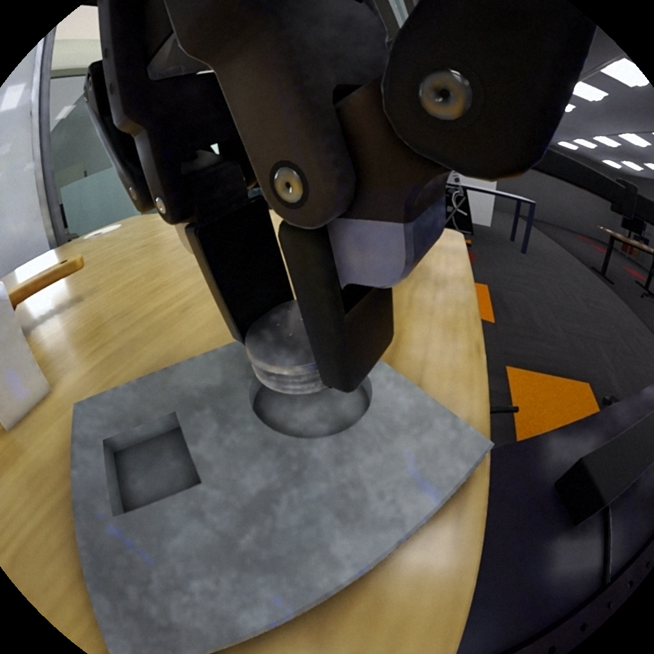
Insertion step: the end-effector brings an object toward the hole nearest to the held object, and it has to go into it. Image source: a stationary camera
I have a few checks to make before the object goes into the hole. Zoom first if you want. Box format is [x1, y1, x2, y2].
[230, 280, 430, 480]
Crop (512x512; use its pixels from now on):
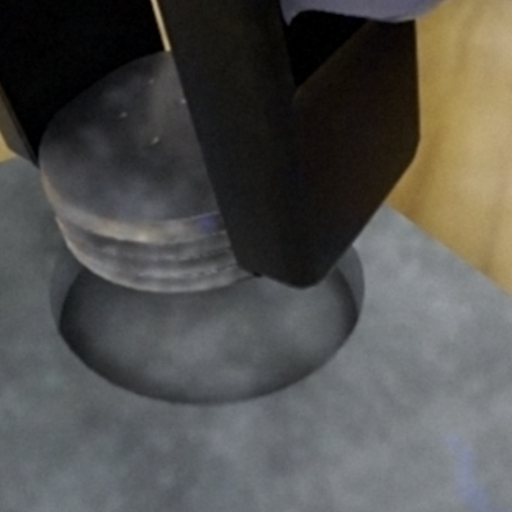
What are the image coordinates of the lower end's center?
[199, 184]
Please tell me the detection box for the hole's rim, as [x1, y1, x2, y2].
[49, 178, 364, 403]
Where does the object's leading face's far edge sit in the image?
[195, 104]
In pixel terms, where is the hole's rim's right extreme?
[362, 265]
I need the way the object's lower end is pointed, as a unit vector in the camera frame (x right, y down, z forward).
[0.13, 0.81, 0.57]
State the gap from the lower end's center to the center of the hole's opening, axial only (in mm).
12 mm
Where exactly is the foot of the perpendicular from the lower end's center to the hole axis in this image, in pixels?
[202, 195]
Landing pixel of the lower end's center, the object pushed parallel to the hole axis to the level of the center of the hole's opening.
[202, 263]
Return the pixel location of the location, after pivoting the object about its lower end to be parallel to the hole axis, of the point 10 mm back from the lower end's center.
[195, 104]
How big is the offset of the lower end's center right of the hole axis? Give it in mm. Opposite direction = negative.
0
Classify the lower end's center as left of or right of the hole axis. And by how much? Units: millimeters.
0 mm
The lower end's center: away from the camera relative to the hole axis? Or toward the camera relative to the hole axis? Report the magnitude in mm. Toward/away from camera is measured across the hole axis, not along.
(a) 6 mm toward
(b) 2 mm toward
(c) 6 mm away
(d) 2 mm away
d
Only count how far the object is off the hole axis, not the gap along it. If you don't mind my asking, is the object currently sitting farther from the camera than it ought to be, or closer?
farther
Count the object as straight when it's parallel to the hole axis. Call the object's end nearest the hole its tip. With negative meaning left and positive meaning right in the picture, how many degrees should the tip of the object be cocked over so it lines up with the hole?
-8°
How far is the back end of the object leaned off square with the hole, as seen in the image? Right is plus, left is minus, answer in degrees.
-8°
